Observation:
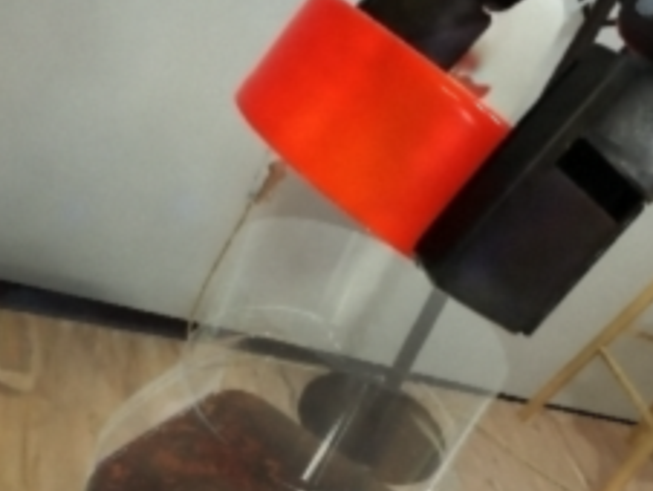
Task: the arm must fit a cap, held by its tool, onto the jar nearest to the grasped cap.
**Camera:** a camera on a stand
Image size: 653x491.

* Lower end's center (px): (375, 194)
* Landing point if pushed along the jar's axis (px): (339, 265)

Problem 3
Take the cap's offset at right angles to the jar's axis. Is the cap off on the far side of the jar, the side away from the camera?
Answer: Yes

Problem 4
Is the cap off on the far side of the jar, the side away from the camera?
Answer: Yes
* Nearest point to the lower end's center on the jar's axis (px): (413, 227)

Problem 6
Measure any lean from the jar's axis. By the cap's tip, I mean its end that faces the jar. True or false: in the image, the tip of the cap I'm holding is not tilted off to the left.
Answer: False
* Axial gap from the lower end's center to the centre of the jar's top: 14.0 mm
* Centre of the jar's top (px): (375, 299)
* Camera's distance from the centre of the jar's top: 13.6 cm

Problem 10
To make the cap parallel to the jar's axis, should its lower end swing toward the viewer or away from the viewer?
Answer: Away

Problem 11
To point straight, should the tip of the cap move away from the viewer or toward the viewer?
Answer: away
